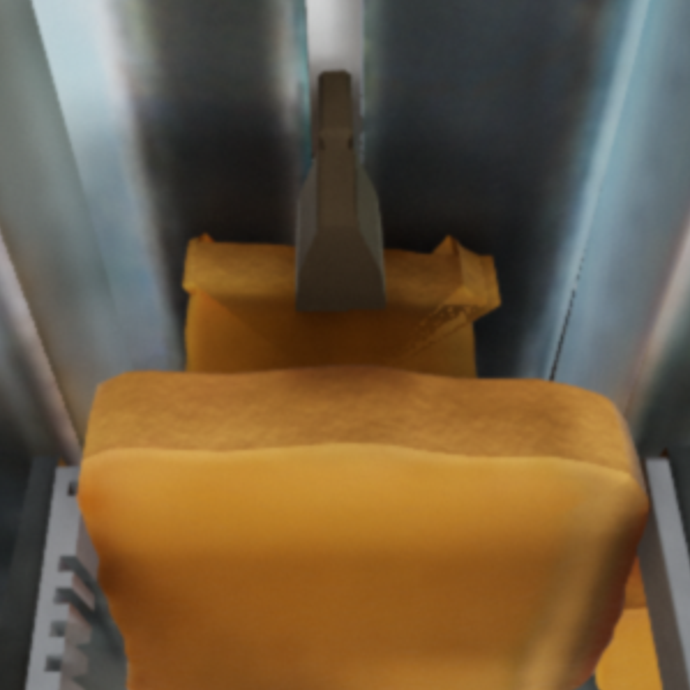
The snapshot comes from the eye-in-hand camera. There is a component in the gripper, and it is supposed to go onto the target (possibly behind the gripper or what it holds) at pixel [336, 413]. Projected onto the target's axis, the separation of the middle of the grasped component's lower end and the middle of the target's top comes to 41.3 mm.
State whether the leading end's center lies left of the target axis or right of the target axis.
Right
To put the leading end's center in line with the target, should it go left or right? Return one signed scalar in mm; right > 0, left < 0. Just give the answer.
-3
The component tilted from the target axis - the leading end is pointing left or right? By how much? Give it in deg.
Left, 0.1 degrees
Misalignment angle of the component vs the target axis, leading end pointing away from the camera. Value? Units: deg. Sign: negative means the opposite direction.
-0.9
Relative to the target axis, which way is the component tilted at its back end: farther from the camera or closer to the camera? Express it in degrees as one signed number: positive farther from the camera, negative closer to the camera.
0.9
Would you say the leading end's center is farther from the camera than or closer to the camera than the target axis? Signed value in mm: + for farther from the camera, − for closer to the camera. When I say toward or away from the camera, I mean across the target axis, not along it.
-22
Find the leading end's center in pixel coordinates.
(357,539)
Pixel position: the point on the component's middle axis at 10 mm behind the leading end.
(359,598)
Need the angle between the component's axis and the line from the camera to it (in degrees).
62.0 degrees
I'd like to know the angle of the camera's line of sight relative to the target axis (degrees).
53.9 degrees
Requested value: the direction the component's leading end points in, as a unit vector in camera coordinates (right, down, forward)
[0.02, -0.74, 0.67]
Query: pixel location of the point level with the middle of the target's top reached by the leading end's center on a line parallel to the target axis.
(351,344)
